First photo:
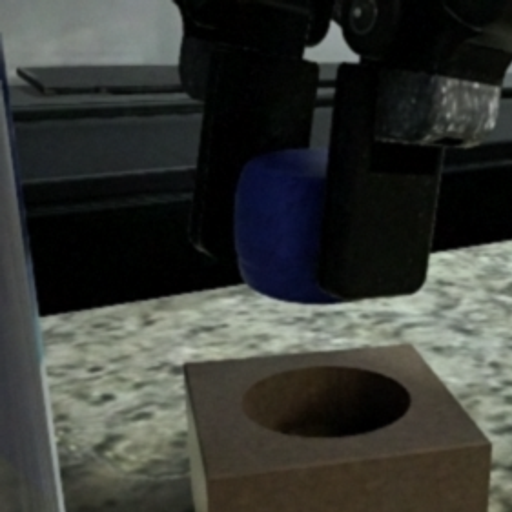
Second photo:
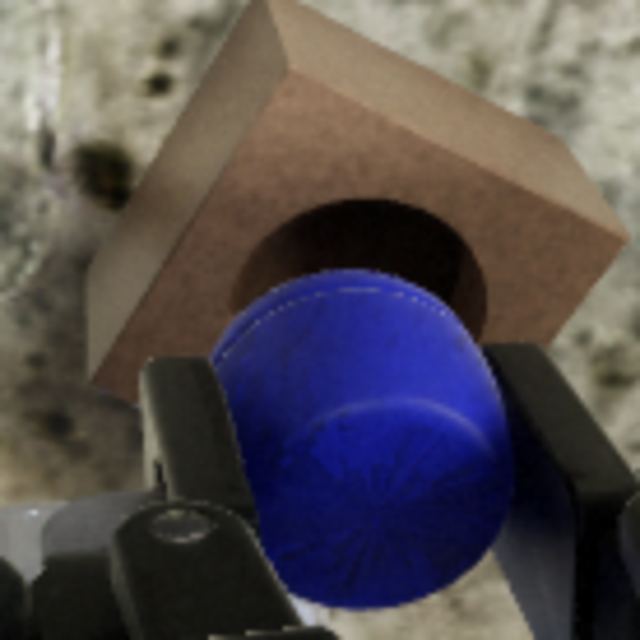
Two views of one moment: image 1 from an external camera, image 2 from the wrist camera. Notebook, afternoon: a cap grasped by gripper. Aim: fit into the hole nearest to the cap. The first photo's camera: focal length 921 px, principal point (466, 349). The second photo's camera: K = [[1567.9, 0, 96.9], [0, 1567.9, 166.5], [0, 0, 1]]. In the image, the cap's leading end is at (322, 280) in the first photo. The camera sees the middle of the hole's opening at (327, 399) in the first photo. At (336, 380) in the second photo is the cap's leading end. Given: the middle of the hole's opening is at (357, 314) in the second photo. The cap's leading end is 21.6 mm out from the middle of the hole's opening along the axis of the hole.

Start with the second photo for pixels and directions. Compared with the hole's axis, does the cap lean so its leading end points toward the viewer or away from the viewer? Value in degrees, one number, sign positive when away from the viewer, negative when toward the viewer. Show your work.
If it were straight, the cap would be seen about 34° from end-on
It's seen about 35° from end-on
Its back end leans 35 - 34 = 1° away from the viewer, so its leading end points toward the viewer
Answer: -1

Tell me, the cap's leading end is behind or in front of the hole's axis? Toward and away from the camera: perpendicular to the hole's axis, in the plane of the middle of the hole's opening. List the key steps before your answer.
The second photo: leading end at (336, 380), hole at (357, 314)
The first photo: leading end at (322, 280), hole at (327, 399)
Let g be the gap along the axis, d the offset away from the second photo's camera, and s the offset to the right in the second photo
s ≈ -4.6 mm
In the second photo it looks 6.2 mm out along the axis: 0.52 g + 0.85 d + 0.02 s = 6.2
In the first photo it looks 22.7 mm out along the axis: 0.91 g - 0.36 d - 0.22 s = 22.7
Solving: g = 21.5 mm, d = -5.8 mm
Answer: In front
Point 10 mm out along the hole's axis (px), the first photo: (326, 350)
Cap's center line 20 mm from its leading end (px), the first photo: (320, 176)
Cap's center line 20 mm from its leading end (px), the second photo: (368, 492)
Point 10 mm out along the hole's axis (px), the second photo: (371, 357)
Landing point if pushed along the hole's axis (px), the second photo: (309, 285)
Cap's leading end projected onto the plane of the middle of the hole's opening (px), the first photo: (323, 383)
